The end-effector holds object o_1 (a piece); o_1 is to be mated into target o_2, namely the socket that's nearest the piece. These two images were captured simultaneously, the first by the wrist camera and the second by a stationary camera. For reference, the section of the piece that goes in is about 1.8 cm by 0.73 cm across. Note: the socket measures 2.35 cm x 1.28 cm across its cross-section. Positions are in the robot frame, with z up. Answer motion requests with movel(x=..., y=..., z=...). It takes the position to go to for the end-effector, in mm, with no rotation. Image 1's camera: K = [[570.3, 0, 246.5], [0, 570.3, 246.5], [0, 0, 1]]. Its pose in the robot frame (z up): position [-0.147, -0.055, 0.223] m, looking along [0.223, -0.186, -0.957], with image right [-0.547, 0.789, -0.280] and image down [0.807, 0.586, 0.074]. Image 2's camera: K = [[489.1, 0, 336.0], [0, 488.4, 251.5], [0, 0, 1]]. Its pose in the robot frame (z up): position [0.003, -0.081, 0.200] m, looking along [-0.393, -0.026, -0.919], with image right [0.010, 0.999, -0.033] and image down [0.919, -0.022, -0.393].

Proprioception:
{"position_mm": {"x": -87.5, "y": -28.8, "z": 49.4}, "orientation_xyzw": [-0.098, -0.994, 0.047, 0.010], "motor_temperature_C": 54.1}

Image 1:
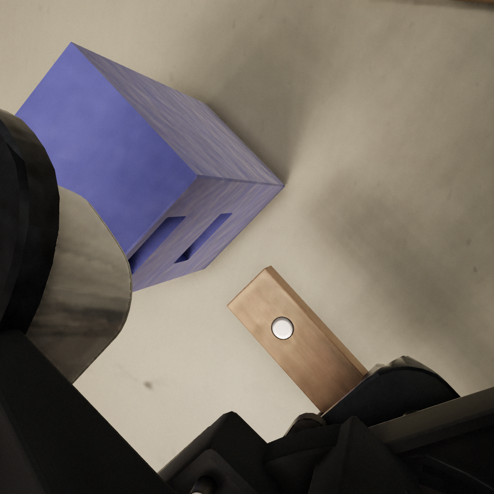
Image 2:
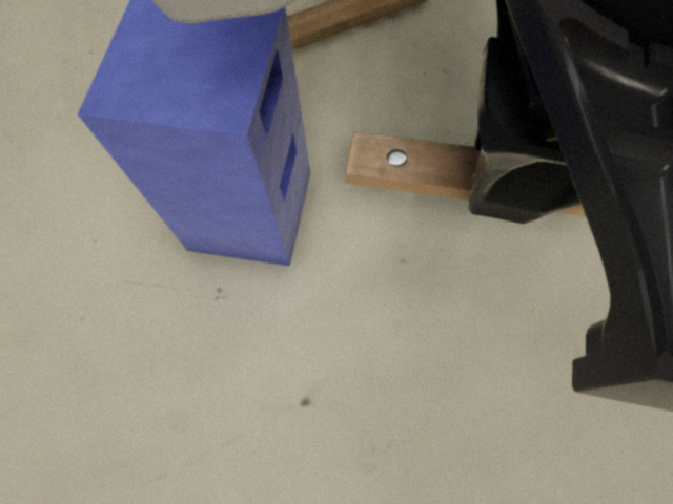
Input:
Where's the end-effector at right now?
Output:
{"x": -87.5, "y": -28.8, "z": 49.4}
